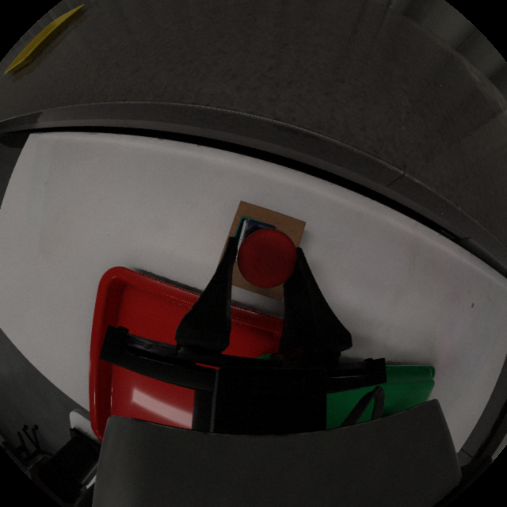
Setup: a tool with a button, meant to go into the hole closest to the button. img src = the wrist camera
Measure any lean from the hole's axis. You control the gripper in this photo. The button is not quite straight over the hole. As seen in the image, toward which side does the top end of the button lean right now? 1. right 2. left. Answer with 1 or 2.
1

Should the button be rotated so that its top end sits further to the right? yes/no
no

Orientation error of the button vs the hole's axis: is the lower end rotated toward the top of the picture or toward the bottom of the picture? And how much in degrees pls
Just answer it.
Up, 17°

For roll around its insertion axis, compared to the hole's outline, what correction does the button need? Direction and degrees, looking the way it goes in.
Clockwise 5°

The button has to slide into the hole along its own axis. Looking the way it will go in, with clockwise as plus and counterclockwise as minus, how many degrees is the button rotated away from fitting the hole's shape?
-5°

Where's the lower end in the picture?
(254, 241)

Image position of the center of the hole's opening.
(250, 242)

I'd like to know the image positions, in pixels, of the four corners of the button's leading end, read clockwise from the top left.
(244, 220), (273, 227), (264, 261), (235, 255)

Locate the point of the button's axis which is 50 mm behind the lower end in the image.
(263, 252)

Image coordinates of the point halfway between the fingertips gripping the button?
(265, 249)

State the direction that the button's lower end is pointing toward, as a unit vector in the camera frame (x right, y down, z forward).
[-0.12, -0.21, 0.97]

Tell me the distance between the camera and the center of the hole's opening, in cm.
21.2 cm

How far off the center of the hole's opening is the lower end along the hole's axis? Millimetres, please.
Hard to tell from nearly end-on: probably 4 to 26 mm. A side view would help.

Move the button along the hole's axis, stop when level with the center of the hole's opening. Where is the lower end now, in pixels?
(254, 242)

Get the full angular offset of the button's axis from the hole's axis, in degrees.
18°
